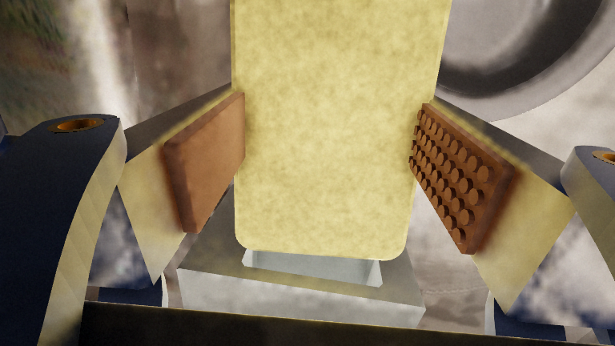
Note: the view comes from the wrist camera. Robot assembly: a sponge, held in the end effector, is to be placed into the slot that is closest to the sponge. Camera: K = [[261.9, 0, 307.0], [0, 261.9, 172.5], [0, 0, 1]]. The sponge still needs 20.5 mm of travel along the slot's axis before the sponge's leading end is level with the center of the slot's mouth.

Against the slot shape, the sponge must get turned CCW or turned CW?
CW
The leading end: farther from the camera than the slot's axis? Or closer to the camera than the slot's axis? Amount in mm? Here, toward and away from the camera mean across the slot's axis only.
closer, 11.8 mm
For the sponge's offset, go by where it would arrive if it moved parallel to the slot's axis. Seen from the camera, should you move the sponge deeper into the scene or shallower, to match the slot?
Deeper
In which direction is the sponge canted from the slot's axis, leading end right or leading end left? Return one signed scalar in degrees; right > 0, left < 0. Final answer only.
5
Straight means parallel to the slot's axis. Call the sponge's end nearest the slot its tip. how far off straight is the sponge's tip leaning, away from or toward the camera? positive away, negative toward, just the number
-12°
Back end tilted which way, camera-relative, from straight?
Away from the camera.
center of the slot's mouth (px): (313, 256)
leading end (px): (318, 243)
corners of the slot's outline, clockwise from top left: (254, 230), (376, 249), (383, 288), (239, 265)
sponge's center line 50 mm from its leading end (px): (328, 116)
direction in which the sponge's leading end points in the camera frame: [-0.06, 0.96, 0.29]
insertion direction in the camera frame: [-0.12, 0.86, 0.49]
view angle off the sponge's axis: 58 deg
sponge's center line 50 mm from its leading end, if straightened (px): (340, 124)
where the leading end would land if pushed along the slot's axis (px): (311, 277)
